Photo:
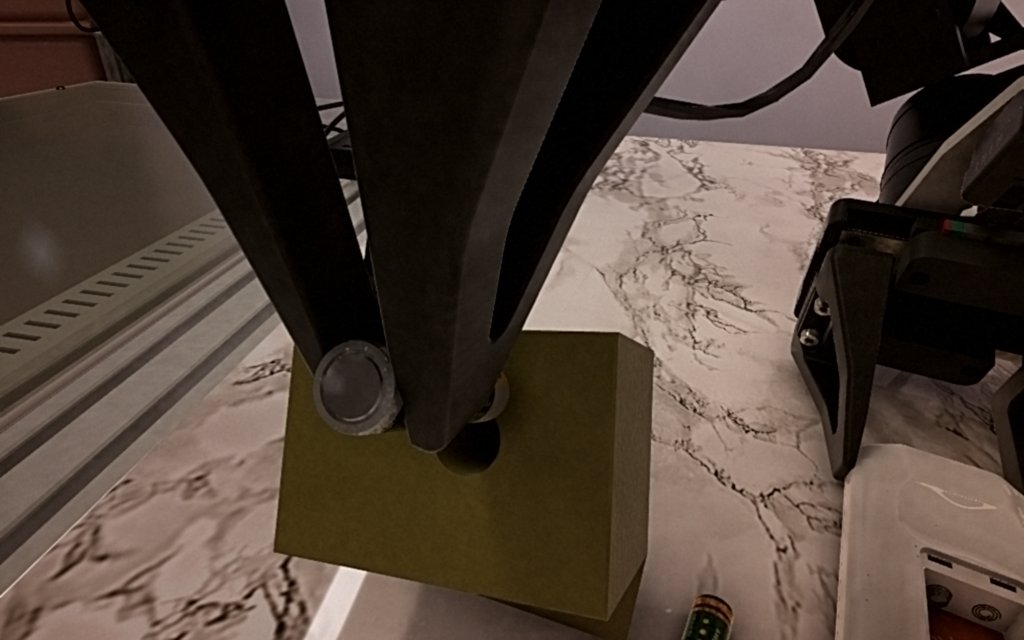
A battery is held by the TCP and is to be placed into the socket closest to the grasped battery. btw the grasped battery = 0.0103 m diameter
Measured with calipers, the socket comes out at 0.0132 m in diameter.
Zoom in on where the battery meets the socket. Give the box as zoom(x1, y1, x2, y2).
zoom(320, 250, 620, 550)
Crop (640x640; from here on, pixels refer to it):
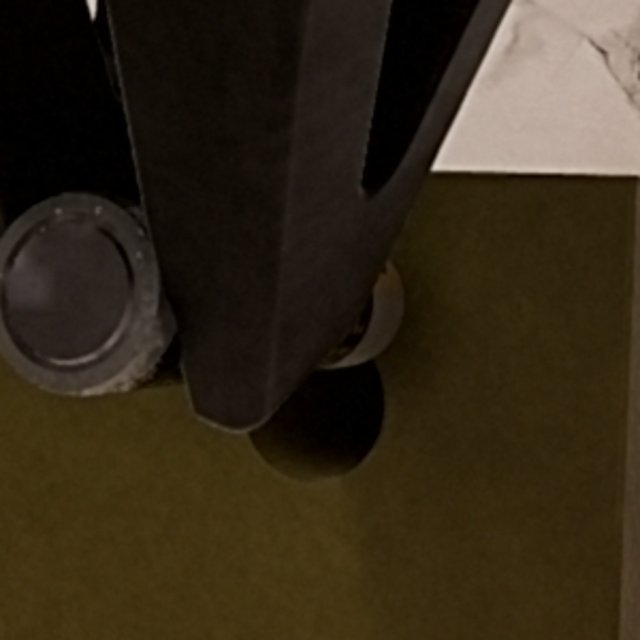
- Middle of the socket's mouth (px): [311, 401]
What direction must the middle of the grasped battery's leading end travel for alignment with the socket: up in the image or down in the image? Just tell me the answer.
Down
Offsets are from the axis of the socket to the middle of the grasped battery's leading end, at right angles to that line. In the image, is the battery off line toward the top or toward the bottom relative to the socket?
Toward the top
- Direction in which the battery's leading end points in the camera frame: [0.28, 0.13, 0.95]
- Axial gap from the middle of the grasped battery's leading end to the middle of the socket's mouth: 2.4 mm
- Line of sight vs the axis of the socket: 26 deg
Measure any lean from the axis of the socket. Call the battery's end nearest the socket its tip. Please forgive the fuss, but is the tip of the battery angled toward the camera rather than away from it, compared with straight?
No
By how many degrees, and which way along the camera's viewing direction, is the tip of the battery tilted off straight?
5° away from the camera
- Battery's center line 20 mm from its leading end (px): [249, 298]
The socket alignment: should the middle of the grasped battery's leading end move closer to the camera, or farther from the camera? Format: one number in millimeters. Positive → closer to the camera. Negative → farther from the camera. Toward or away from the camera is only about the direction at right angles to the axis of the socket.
-5.0
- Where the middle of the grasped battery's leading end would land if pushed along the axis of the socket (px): [360, 302]
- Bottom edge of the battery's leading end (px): [352, 365]
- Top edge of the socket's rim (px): [306, 322]
